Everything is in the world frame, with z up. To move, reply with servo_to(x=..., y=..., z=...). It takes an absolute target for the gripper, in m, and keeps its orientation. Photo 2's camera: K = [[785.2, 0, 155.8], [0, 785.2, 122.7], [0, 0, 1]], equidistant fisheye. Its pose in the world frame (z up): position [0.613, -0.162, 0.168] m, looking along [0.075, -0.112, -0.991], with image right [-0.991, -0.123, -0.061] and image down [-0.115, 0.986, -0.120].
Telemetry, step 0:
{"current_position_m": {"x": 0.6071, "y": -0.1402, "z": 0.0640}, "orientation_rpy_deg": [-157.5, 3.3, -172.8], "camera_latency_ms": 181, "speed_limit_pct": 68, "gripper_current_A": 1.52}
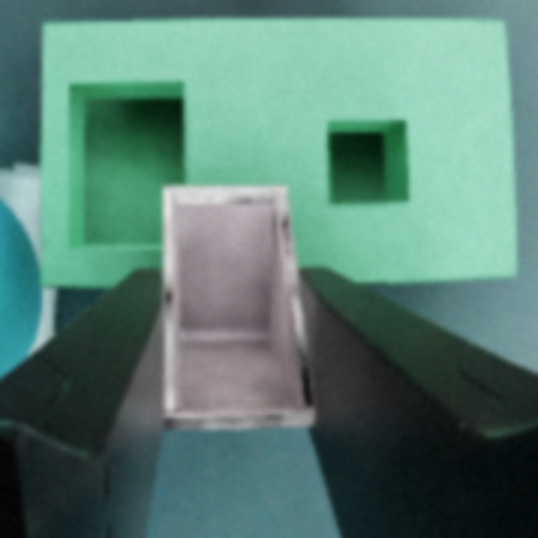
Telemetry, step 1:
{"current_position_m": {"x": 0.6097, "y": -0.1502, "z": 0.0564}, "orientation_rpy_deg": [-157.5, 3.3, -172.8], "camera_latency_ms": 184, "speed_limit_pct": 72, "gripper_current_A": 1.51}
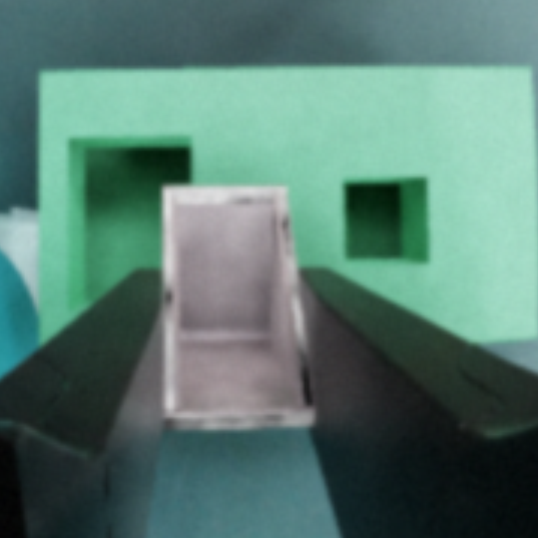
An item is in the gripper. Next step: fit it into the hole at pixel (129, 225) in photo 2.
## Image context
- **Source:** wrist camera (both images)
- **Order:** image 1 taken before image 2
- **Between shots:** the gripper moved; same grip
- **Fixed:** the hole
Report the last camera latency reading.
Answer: 184 ms
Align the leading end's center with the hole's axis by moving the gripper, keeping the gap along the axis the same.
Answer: servo_to(x=0.6253, y=-0.1552, z=0.0564)
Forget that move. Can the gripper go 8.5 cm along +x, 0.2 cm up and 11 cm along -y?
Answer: servo_to(x=0.6947, y=-0.2602, z=0.0584)
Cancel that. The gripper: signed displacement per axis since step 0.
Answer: {"x": 0.0026, "y": -0.0100, "z": -0.0076}
